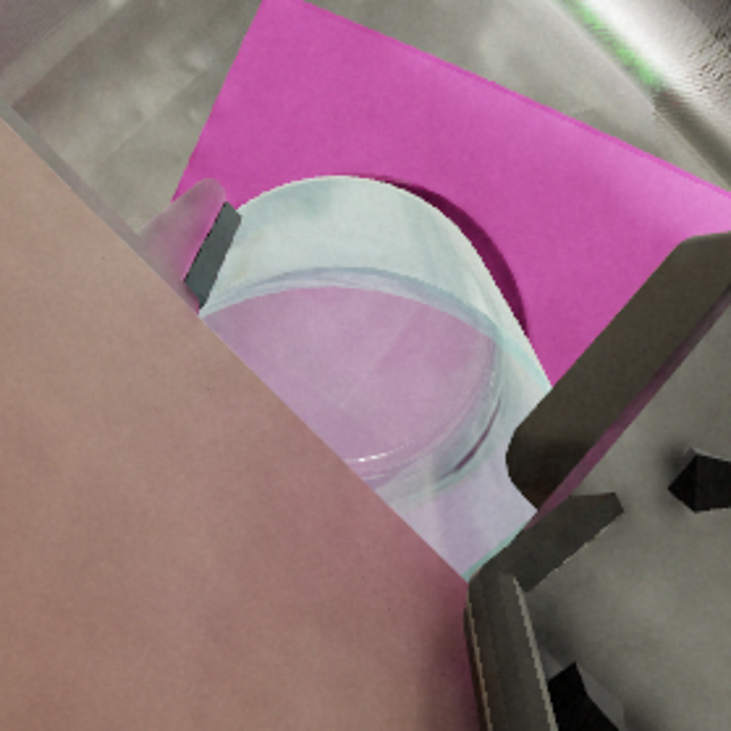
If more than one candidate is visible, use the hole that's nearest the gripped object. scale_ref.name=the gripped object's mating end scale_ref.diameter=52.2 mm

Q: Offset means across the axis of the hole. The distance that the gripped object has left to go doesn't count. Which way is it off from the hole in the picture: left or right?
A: Left
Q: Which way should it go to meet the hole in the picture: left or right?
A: Right
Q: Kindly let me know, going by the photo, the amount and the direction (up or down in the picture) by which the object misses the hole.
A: Up, 3.2 mm
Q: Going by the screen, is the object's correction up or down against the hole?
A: The correction is down on the screen.
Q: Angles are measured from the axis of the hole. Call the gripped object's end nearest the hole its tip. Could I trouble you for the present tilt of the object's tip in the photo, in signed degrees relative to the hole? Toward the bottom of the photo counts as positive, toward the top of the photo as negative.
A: -16°
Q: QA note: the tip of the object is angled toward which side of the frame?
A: Left
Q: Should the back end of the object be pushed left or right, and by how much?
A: Left, 11°
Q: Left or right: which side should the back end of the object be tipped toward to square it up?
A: Left
